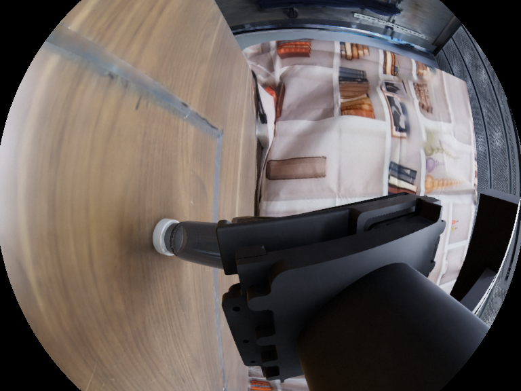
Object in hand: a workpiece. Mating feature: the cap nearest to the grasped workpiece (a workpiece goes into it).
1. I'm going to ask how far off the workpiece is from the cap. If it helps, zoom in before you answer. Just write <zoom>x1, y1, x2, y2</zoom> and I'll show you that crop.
<zoom>160, 200, 260, 300</zoom>
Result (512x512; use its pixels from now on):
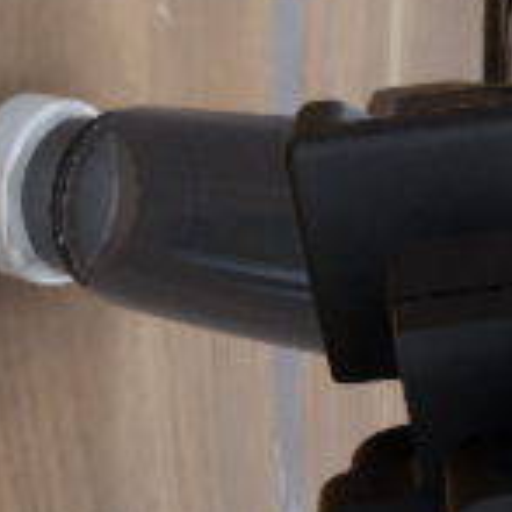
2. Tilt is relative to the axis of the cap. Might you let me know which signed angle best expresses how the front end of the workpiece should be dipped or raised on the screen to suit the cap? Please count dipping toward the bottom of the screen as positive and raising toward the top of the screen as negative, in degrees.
-1.5°
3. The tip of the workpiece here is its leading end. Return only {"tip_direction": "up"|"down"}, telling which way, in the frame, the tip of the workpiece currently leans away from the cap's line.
{"tip_direction": "down"}
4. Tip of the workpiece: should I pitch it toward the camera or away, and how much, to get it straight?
Toward, 9.5°
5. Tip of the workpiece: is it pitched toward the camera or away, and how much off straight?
Away, 9.5°
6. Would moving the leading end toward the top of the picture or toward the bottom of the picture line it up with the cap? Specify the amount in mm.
0.2 mm down
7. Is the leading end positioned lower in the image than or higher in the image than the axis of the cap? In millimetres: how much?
0.2 mm higher
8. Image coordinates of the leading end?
(82, 196)
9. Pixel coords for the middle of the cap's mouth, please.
(66, 194)
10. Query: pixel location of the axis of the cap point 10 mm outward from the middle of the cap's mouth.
(107, 203)
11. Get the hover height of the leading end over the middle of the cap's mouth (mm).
4.0
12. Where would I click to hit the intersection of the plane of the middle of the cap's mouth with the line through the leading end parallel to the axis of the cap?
(66, 192)
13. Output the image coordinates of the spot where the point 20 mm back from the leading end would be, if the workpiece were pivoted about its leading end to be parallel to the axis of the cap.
(170, 216)
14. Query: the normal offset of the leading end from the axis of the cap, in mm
0.2
